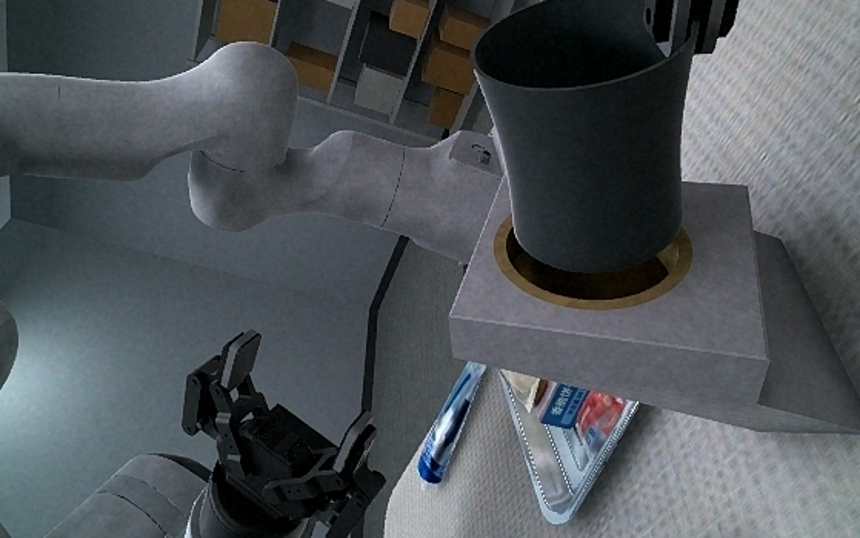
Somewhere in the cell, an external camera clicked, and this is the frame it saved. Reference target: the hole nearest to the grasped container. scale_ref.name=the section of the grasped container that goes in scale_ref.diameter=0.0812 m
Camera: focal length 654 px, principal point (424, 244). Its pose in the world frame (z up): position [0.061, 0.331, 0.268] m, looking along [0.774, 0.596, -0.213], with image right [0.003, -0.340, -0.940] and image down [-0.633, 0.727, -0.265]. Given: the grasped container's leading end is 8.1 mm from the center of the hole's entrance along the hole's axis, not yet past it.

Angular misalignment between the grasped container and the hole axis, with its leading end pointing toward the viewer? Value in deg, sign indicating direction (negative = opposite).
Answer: -4
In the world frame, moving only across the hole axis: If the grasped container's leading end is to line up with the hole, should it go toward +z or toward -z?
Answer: +z
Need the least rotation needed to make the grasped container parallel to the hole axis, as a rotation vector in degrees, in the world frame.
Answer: [7, 1, 2]
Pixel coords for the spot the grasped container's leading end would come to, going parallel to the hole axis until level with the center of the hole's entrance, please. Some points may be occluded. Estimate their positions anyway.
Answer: (594, 231)
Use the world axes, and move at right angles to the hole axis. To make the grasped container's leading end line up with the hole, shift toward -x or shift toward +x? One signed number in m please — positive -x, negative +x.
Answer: +0.0096
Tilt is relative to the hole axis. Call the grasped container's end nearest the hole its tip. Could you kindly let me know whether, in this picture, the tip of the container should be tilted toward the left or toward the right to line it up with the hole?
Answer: The tip should be tilted toward the left.
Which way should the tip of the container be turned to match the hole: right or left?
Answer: Left
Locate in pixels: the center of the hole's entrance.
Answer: (589, 243)
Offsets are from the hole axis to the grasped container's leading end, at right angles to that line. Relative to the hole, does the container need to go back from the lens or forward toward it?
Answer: Forward toward the lens, 10.3 mm.
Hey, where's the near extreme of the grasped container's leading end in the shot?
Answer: (593, 274)
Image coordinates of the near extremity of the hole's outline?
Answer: (586, 299)
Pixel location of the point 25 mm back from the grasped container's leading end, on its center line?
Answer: (592, 177)
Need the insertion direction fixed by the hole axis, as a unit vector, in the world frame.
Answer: [-0.03, 0.90, -0.44]
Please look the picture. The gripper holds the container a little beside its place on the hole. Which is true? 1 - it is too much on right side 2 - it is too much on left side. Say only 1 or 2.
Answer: 1
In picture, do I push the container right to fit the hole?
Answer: No
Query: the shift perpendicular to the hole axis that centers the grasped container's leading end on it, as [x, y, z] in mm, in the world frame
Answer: [-9.6, 1.7, 4.1]
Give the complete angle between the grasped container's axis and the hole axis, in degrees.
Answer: 8
